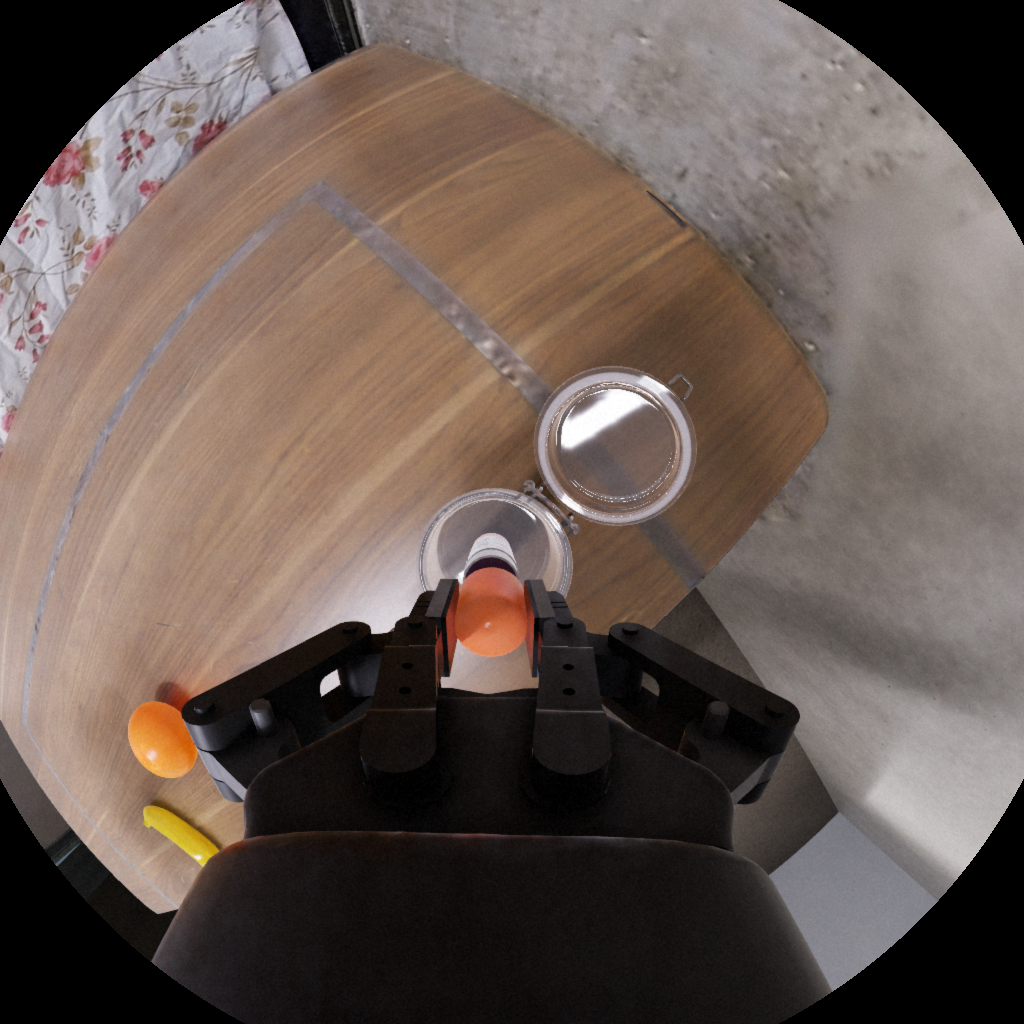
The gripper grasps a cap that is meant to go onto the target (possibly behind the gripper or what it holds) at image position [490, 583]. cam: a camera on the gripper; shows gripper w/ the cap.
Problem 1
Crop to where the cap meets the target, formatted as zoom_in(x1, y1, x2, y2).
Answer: zoom_in(430, 510, 570, 650)
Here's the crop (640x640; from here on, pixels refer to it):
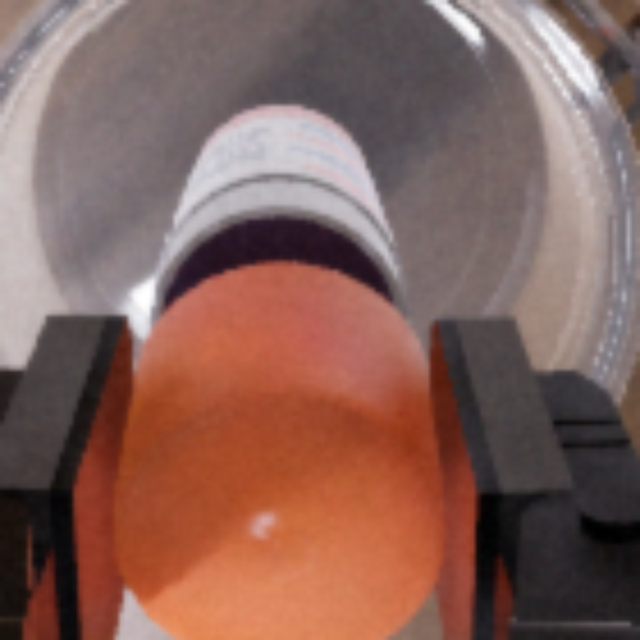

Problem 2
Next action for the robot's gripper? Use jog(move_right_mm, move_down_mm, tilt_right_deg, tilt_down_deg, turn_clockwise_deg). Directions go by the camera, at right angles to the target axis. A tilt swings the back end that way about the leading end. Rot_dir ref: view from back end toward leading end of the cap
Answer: jog(-0.4, -3.9, 1, -13, 0)

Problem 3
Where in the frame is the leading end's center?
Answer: (282, 398)

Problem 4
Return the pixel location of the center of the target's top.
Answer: (278, 335)

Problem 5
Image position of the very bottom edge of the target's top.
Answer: (279, 461)

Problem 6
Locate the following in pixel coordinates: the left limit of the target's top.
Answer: (146, 335)

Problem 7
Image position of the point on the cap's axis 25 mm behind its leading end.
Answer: (279, 542)

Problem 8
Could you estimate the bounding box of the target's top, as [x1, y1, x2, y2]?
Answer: [147, 206, 410, 460]

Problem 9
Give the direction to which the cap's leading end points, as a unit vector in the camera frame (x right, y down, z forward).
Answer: [-0.04, -0.26, 0.97]

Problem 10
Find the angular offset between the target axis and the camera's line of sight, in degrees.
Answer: 12.5°

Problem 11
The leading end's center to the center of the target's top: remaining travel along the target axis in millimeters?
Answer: Unclear when looking along the axis: probably 0 to 13 mm. A look from the side would settle it.

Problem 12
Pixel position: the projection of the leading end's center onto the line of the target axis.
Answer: (278, 357)

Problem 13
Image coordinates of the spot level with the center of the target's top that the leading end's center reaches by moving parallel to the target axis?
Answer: (282, 375)
